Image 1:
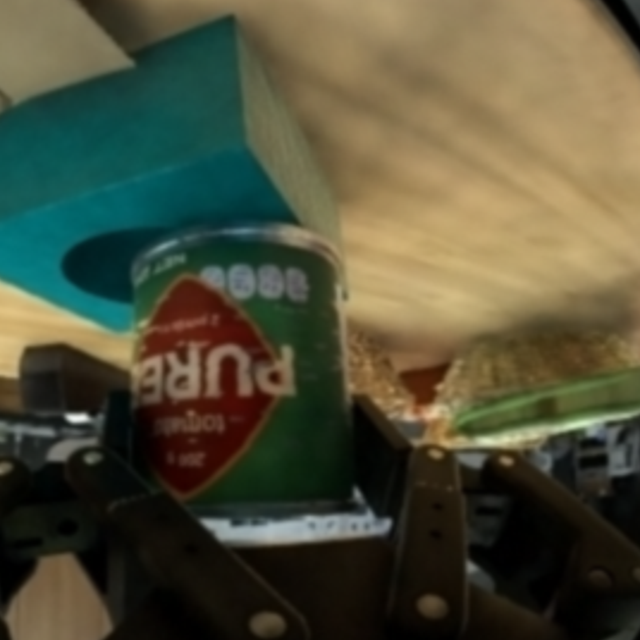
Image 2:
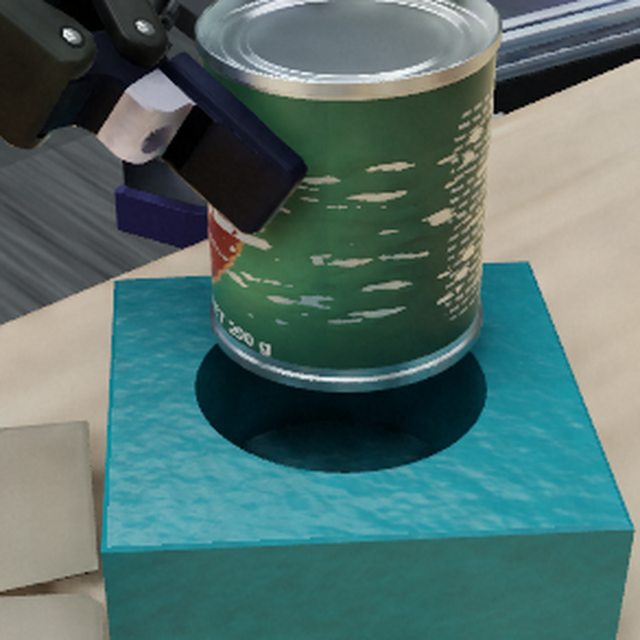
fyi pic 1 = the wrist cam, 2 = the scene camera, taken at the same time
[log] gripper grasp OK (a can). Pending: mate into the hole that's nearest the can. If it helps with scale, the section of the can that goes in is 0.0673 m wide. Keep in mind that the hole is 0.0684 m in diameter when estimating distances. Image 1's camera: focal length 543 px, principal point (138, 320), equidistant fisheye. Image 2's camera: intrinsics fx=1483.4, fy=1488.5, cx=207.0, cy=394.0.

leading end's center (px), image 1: (236, 270)
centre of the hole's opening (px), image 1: (162, 273)
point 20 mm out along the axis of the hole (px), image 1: (161, 331)
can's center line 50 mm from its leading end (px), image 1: (240, 427)
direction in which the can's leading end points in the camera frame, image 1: [0.03, -0.95, 0.32]
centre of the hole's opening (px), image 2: (339, 382)
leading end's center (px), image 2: (345, 316)
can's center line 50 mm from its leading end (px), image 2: (346, 130)
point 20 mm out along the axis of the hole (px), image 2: (341, 310)
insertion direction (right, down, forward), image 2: [0.04, 0.81, 0.58]
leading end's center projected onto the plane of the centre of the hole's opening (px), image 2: (344, 323)
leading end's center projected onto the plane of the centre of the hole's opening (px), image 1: (236, 264)
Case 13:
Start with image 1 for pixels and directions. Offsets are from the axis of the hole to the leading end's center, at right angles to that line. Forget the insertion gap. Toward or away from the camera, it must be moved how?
Away from the camera
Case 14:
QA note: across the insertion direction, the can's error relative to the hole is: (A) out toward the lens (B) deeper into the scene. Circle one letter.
A
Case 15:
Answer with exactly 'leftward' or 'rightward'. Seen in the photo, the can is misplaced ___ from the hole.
rightward
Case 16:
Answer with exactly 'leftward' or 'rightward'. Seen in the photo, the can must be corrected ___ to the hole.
leftward
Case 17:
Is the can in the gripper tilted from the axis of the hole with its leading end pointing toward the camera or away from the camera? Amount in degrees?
away, 1 degree
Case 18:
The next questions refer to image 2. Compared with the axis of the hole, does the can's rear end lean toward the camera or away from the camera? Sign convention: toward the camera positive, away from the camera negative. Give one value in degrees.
-1
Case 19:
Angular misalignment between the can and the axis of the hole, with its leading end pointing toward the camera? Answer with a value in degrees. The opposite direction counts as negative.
1
